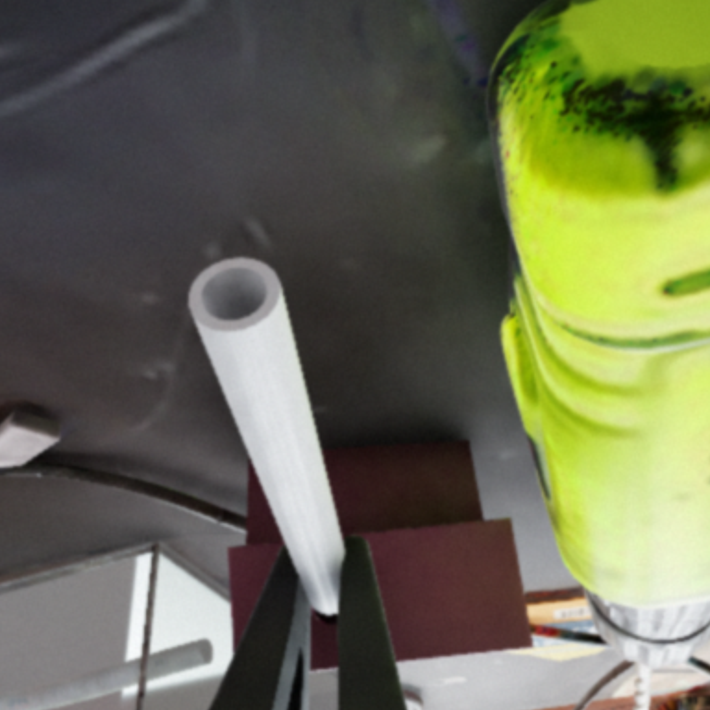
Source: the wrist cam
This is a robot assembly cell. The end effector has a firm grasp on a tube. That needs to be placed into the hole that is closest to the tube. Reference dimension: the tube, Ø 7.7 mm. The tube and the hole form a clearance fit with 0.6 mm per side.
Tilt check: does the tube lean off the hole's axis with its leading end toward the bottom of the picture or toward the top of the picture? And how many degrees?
15° down
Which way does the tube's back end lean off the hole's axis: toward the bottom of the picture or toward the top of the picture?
up
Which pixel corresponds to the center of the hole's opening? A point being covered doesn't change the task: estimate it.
(332, 599)
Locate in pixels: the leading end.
(330, 590)
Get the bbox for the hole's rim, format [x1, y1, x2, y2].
[308, 575, 355, 624]
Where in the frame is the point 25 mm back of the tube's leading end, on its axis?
(312, 534)
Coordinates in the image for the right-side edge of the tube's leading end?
(353, 589)
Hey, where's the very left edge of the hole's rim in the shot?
(308, 599)
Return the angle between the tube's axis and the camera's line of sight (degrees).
18
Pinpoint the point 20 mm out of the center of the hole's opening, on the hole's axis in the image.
(329, 595)
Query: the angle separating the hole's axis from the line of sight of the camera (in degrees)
2
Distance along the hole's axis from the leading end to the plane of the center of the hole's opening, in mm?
Unclear when looking along the axis: probably 14 to 31 mm. A side view would help.
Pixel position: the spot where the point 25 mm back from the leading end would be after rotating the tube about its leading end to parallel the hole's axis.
(326, 581)
